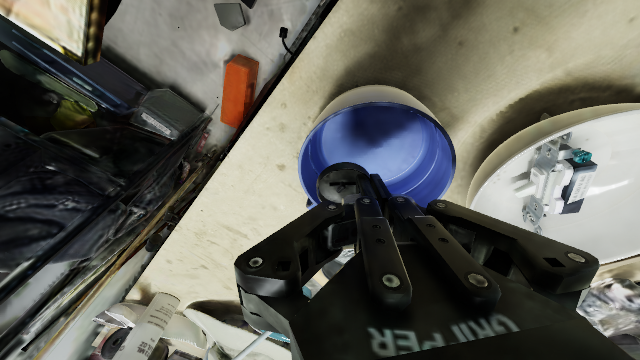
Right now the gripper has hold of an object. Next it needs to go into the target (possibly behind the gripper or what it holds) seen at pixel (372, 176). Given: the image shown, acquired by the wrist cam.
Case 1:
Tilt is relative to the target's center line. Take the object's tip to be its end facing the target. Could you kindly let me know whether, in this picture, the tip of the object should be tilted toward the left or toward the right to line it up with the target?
The tip should be tilted toward the right.
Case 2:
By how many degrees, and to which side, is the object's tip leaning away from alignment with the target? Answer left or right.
8 degrees, left
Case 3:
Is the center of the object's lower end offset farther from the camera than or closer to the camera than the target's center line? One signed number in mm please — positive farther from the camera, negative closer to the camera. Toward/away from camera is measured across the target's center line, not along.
2.3
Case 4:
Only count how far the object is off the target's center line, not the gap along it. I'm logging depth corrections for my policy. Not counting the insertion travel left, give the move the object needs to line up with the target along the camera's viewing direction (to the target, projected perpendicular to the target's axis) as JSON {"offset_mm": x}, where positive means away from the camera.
{"offset_mm": -2.3}
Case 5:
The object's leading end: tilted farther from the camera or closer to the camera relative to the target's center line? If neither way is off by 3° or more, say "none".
none
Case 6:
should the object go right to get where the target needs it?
yes
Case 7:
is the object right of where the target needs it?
no
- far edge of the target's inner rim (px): (368, 224)
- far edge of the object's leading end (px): (344, 202)
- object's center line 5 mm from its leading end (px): (344, 188)
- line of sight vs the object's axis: 41°
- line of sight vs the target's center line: 38°
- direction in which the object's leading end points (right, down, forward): [-0.01, -0.64, 0.77]
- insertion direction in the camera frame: [0.13, -0.63, 0.77]
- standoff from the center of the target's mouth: 5.6 mm
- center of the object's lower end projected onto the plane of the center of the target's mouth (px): (344, 178)
